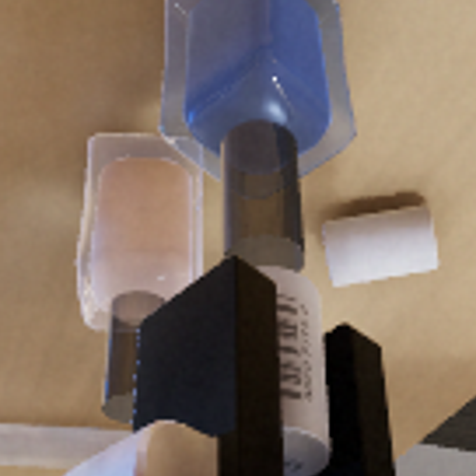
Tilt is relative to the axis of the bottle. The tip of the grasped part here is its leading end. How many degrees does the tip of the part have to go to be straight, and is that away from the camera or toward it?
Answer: 3.9°, toward the camera
